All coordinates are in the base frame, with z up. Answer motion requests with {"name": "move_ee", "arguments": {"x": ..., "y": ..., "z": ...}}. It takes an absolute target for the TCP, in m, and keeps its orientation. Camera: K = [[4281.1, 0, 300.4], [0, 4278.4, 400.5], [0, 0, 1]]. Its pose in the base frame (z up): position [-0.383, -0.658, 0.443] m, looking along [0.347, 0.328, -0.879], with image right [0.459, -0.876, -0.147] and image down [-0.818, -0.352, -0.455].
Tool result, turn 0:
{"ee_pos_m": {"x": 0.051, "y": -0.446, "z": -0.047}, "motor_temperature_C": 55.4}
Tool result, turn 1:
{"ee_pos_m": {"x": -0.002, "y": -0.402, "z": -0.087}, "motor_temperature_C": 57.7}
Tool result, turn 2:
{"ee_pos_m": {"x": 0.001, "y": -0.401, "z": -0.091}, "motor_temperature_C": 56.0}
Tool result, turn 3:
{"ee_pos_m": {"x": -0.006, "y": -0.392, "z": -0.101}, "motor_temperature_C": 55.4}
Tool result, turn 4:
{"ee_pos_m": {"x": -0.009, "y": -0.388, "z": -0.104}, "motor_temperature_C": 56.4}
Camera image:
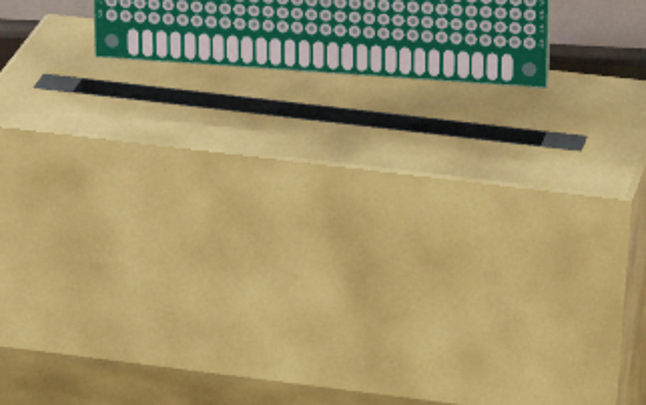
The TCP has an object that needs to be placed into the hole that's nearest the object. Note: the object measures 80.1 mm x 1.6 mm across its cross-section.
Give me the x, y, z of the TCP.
{"x": -0.009, "y": -0.388, "z": -0.104}

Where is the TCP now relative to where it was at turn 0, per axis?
{"x": -0.060, "y": 0.058, "z": -0.057}

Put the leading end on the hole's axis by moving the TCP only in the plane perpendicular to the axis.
{"name": "move_ee", "arguments": {"x": 0.000, "y": -0.380, "z": -0.112}}
